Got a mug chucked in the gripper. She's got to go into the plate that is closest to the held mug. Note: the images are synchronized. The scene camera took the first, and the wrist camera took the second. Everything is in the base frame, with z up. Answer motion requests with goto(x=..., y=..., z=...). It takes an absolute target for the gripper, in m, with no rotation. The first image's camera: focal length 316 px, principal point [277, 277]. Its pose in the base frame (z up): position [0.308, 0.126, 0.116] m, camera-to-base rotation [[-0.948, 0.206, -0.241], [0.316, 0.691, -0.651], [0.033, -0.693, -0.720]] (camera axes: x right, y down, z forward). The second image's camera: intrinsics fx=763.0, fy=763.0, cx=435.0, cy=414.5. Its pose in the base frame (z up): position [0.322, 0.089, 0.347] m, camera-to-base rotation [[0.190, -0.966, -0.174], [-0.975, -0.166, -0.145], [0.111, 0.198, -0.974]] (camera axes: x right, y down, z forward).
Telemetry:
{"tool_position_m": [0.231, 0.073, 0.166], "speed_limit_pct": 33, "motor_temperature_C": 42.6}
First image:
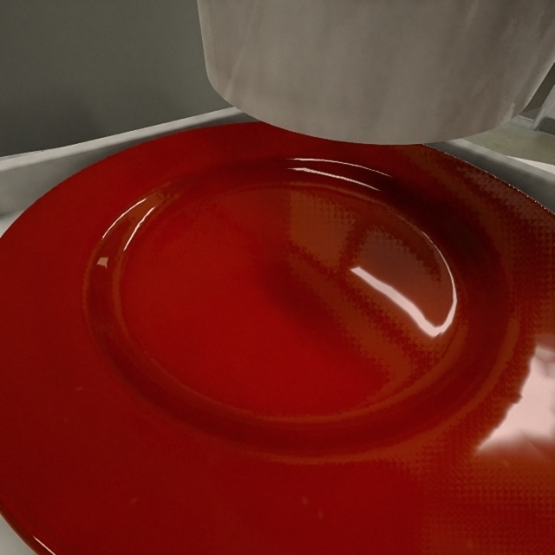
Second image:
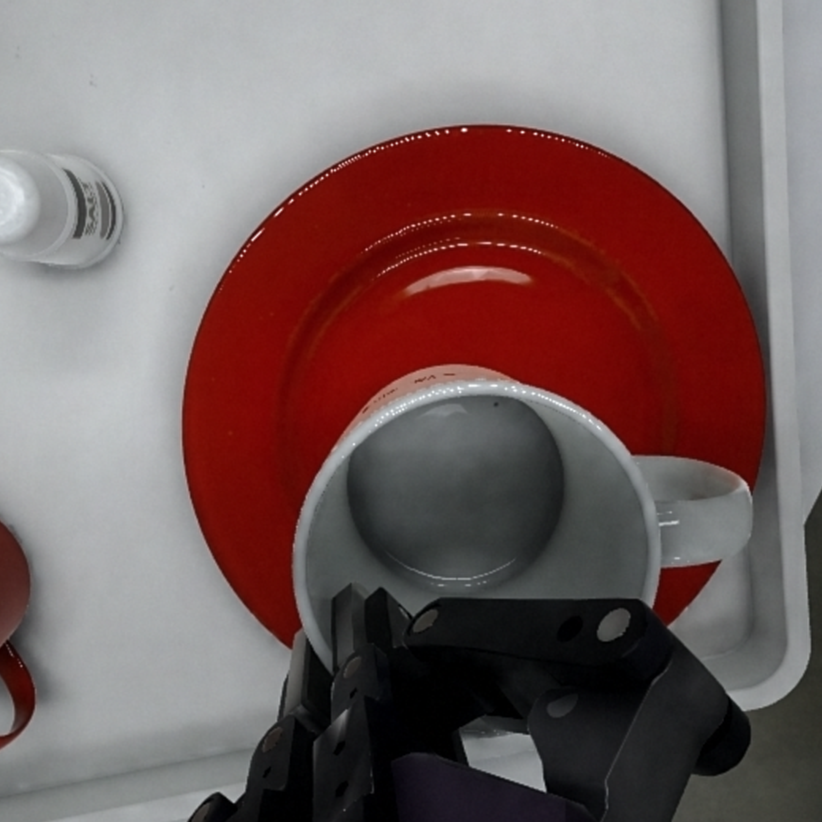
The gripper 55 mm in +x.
goto(x=0.286, y=0.073, z=0.166)
